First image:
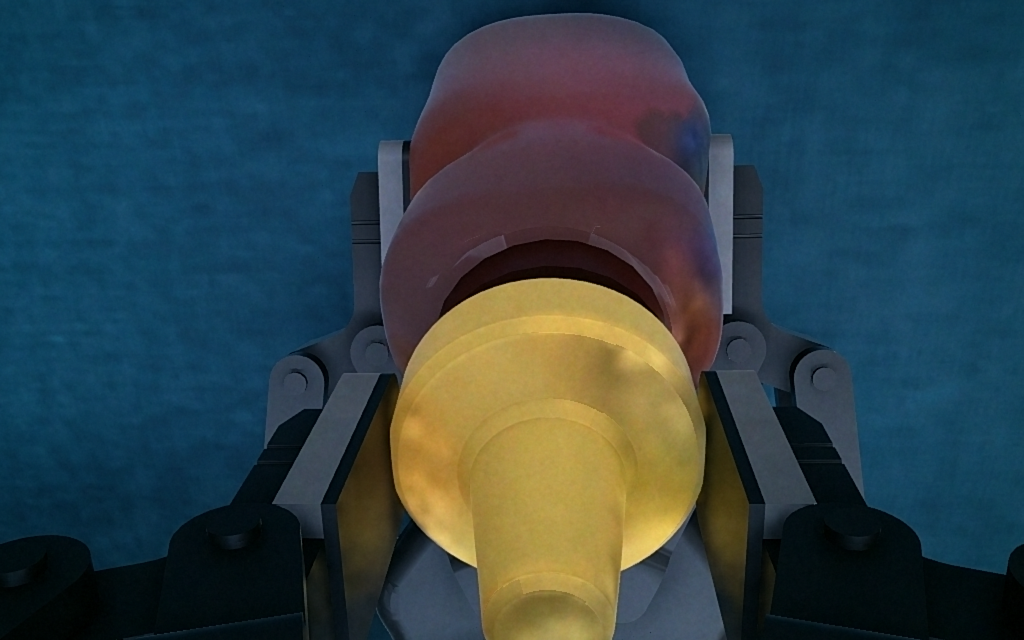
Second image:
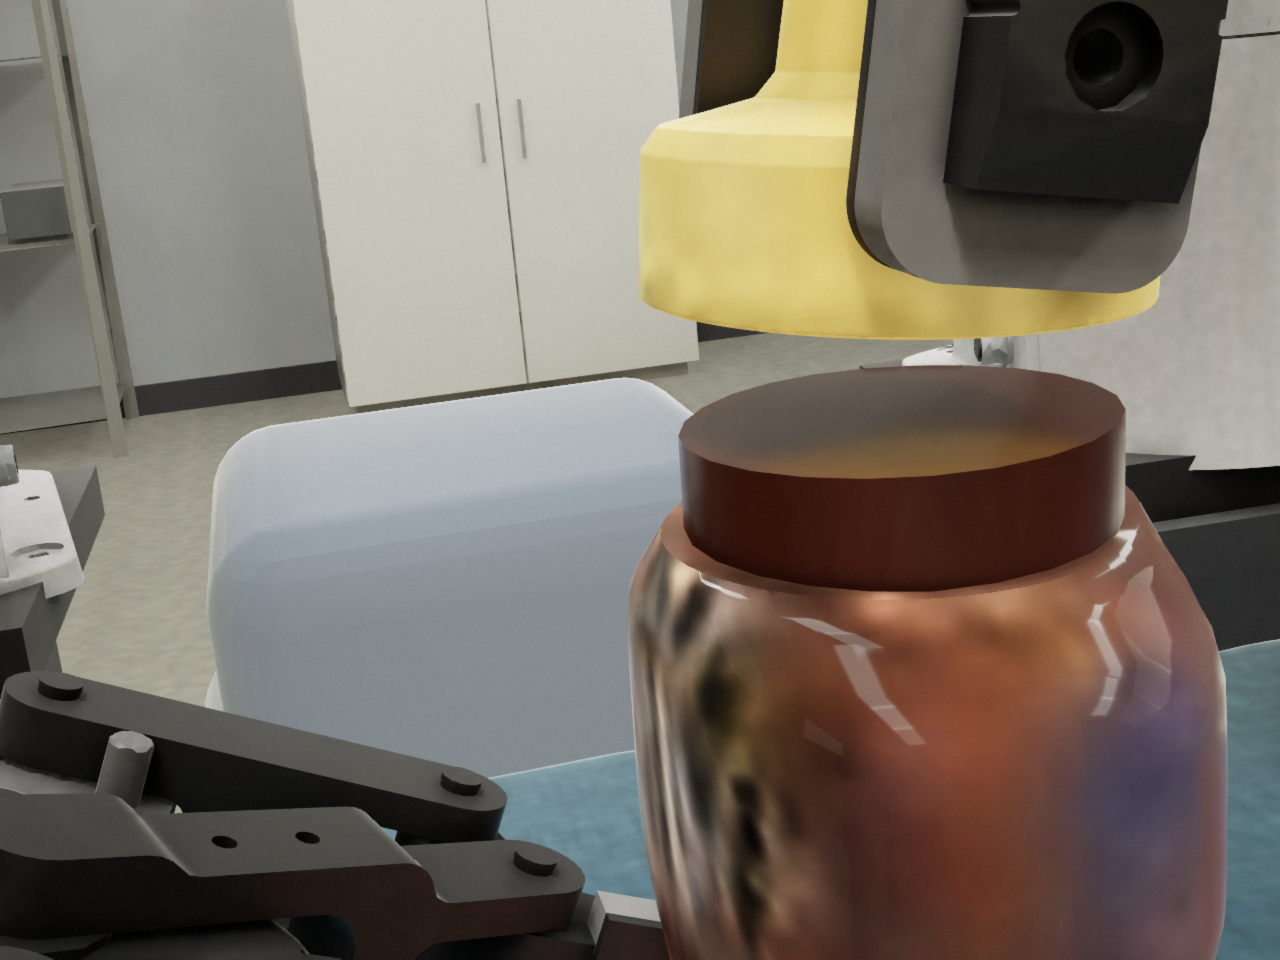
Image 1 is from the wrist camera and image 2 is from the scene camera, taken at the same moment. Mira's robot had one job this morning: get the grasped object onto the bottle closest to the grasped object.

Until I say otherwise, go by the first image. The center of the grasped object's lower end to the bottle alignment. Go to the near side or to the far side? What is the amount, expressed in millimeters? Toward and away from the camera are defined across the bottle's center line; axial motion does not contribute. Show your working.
The first image: leading end at [547, 410], bottle at [550, 375]
The second image: leading end at [892, 298], bottle at [895, 412]
Let g be the gap along the axis, d the offset away from the first image's camera, and s the offset to the right in the first image
s ≈ -0.3 mm
In the first image it looks 5.0 mm out along the axis: 0.55 g + 0.84 d = 5.0
In the second image it looks 9.4 mm out along the axis: 0.97 g - 0.08 d - 0.23 s = 9.4
Solving: g = 9.6 mm, d = -0.3 mm
Answer: Far side, 0.3 mm
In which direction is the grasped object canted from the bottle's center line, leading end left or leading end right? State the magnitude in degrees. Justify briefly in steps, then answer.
Leading end at [547, 410]
30 mm back along its center line: [546, 549]
If it were straight, that would be at [544, 559]
The difference has a component of 2.3 px right
At about 8.64 px/mm, that's 2.3 / 8.64 = 0.3 mm
Its rear end leans asin(0.3 / 30) = 1° that way, so its leading end points left
Answer: Left, 1°
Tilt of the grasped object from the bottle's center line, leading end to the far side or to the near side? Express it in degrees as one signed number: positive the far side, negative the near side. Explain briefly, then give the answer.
If it were straight, the grasped object would be seen about 35° from end-on
It's seen about 32° from end-on
Its rear end leans 35 - 32 = 3° to the near side, so its leading end points to the far side
Answer: +3
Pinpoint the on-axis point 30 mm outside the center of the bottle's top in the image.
[548, 507]
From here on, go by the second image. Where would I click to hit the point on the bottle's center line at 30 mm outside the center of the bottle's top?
[877, 44]
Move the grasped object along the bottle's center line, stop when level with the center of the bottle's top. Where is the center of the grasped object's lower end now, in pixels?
[897, 411]
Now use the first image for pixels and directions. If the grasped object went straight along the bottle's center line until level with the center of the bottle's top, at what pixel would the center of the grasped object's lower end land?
[548, 373]
